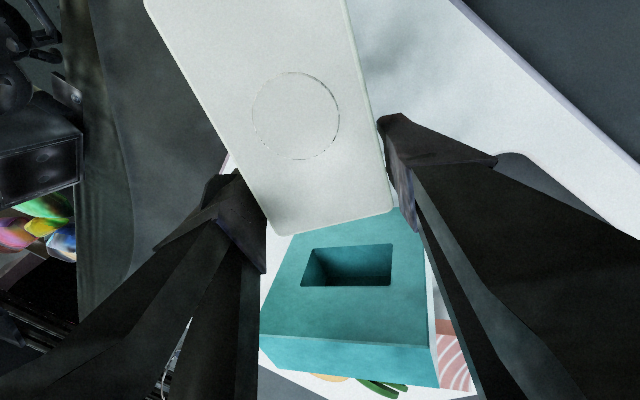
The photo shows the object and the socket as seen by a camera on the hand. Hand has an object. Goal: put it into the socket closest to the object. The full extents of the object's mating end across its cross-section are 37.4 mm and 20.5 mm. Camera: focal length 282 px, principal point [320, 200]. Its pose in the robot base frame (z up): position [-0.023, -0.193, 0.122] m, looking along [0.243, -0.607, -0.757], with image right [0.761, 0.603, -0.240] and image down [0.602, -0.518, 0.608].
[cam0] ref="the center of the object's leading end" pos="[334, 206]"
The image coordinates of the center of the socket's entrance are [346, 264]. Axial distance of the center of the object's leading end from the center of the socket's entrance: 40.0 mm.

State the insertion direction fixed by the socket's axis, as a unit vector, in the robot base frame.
[0.85, -0.52, 0.00]
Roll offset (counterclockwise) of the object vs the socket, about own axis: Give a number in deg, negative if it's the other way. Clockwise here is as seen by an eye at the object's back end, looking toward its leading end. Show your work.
Across its leading end, its midline runs from [284, 219] to [390, 192]
Matched to the socket, that would run from [286, 213] to [390, 198]
So it's rolled about 11° counterclockwise
=> +11
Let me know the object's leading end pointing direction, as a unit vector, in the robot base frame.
[0.86, -0.51, 0.01]
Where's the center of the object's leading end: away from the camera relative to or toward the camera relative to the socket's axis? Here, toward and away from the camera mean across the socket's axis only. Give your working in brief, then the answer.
Leading end at [334, 206], socket at [346, 264]
Gap along the axis ≈ 40.0 mm
Pushed straight in, it lands at [365, 283]
Its miss has a component of 24.6 px toward the camera
Scale that way ≈ 1.83 px/mm
Offset = 24.6 / 1.83 = 13.4 mm
=> Toward
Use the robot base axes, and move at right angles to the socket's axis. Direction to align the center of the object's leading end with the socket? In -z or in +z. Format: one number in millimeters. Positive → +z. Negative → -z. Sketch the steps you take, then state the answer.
Move right ≈ -4.2 mm, along [0.47, 0.76, -0.44]
Move away from the camera ≈ 13.4 mm, along [-0.23, -0.38, -0.90]
z: -4.2 × -0.44 + 13.4 × -0.9 = -10.2 mm
=> -10.2
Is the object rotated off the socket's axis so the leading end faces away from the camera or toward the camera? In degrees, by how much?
Toward, 1 degree
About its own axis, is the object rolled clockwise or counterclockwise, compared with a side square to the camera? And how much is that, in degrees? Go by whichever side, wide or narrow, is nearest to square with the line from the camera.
Clockwise, 14 degrees
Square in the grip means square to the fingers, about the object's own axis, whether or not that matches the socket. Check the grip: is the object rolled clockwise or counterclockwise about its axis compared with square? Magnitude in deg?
Clockwise, 1 degree
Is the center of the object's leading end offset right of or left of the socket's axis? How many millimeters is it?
Right, 4.2 mm
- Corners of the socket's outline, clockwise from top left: [312, 248], [393, 243], [390, 285], [299, 286]
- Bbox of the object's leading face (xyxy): [278, 176, 395, 239]
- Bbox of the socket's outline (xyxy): [299, 243, 393, 286]
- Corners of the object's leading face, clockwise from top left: [289, 202], [386, 176], [395, 212], [278, 239]
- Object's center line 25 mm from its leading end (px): [306, 137]
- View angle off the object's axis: 57 degrees
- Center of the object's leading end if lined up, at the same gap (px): [315, 192]
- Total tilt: 1 degree
